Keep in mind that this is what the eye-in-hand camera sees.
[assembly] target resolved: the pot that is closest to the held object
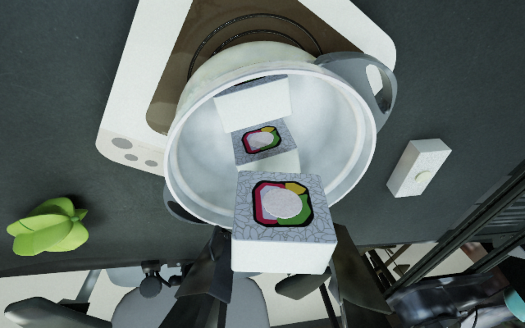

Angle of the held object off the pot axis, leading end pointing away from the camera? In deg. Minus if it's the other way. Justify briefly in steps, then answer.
Leading end at [276, 188]
30 mm back along its center line: [281, 243]
If it were straight, that would be at [293, 245]
The difference has a component of 4.0 px towards the camera
At about 1.27 px/mm, that's 4.0 / 1.27 = 3.1 mm
Its back end leans asin(3.1 / 30) = 6° that way, so its leading end points away from the camera
=> 6
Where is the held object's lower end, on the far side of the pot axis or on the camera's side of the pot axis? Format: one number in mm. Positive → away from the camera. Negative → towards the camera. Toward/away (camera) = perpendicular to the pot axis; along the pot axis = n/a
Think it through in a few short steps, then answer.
Leading end at [276, 188], pot at [274, 170]
Gap along the axis ≈ 19.4 mm
Pushed straight in, it lands at [269, 161]
Its miss has a component of 10.5 px towards the camera
Scale that way ≈ 1.31 px/mm
Offset = 10.5 / 1.31 = 8.0 mm
=> -8.0
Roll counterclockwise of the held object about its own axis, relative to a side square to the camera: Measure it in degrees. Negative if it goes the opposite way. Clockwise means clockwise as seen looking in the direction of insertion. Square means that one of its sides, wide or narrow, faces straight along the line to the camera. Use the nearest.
-10
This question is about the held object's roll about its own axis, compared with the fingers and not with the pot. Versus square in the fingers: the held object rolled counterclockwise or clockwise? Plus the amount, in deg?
clockwise, 16 deg
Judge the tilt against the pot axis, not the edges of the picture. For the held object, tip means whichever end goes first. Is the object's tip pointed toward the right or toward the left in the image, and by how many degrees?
Toward the right, 8°
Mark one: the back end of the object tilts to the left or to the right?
left
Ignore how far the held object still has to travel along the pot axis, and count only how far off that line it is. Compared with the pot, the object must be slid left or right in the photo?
Right
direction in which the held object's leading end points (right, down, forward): [-0.01, -0.63, 0.77]
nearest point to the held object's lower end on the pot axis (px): [282, 197]
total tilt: 10 deg
